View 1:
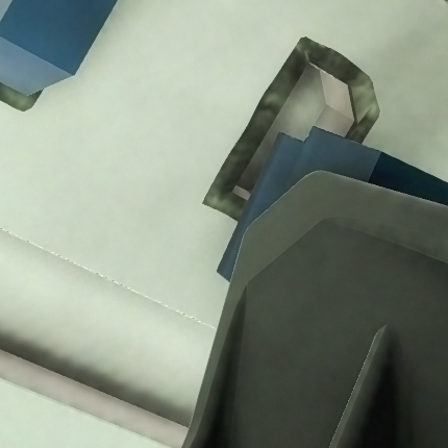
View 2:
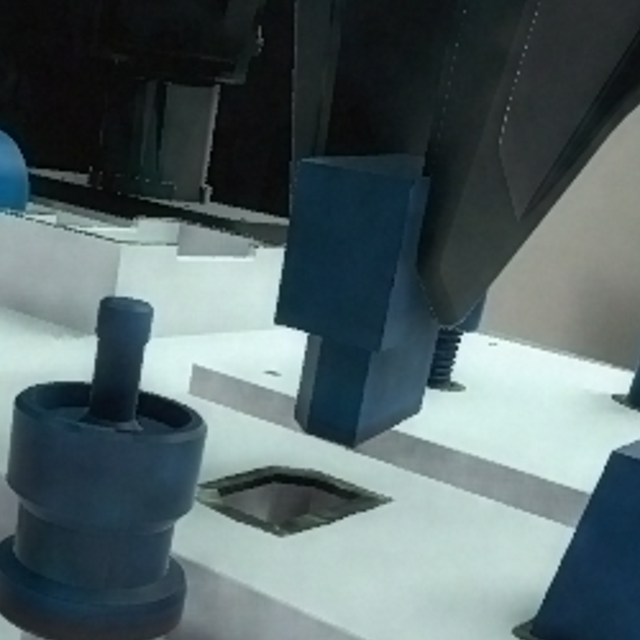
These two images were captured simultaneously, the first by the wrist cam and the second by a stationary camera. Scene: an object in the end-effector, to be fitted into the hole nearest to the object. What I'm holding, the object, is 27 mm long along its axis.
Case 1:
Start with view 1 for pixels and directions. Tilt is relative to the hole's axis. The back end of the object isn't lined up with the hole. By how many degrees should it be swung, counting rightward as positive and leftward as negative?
-2°
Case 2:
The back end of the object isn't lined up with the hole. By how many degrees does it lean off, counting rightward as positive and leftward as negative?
+2°
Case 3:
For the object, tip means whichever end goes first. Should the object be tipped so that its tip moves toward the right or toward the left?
Its tip should move toward the right.
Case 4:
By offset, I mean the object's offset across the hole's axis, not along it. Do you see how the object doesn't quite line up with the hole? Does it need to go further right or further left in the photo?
It needs to go further right.
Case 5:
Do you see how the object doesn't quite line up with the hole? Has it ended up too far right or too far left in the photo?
It's ended up too far left.
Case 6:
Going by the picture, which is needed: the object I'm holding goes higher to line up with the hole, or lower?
higher
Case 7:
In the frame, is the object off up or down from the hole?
down
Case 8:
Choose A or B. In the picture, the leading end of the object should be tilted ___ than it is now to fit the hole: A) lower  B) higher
B
